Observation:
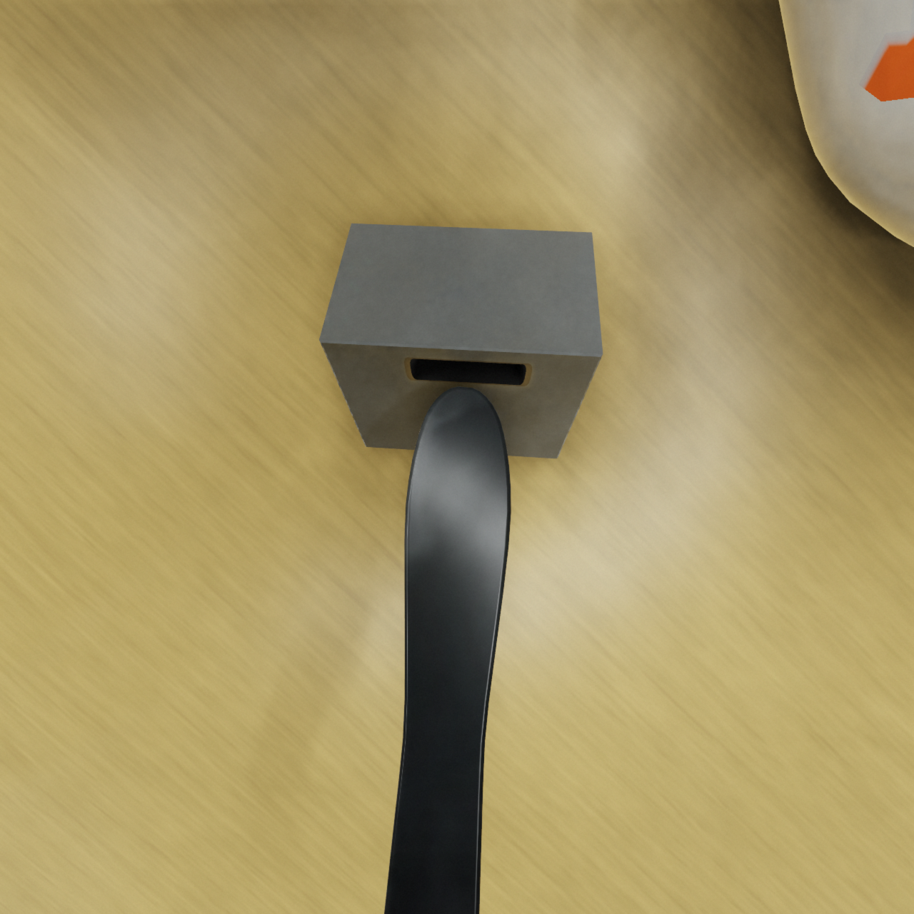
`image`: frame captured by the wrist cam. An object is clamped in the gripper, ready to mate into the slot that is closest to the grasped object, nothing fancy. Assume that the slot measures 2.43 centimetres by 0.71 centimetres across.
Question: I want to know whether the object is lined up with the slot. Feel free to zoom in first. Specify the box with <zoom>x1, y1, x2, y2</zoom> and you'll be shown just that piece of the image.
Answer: <zoom>260, 150, 780, 670</zoom>
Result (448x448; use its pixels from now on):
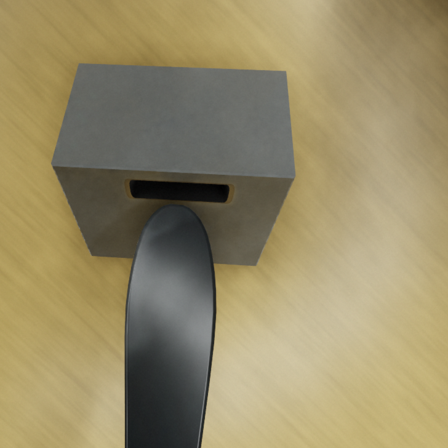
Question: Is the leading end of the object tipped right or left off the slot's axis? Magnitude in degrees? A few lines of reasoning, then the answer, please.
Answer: Leading end at (176, 205)
30 mm back along its center line: (168, 331)
If it were straight, that would be at (166, 326)
The difference has a component of 2.6 px right
At about 4.75 px/mm, that's 2.6 / 4.75 = 0.5 mm
Its back end leans asin(0.5 / 30) = 1° that way, so its leading end points left
Answer: Left, 1 degree
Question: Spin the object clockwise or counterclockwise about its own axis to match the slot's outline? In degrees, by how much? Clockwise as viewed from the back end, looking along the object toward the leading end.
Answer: Counterclockwise, 7 degrees
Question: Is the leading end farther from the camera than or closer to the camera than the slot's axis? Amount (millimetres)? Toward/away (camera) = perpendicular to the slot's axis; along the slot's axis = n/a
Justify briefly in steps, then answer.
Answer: Leading end at (176, 205), slot at (179, 191)
Gap along the axis ≈ 4.5 mm
Pushed straight in, it lands at (177, 190)
Its miss has a component of 1.2 px closer to the camera
Scale that way ≈ 2.51 px/mm
Offset = 1.2 / 2.51 = 0.5 mm
Answer: Closer, 0.5 mm
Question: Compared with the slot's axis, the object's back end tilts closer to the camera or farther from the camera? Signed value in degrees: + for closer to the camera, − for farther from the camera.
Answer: -9
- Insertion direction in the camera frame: [0.08, -0.89, 0.44]
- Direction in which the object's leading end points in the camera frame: [0.06, -0.95, 0.29]
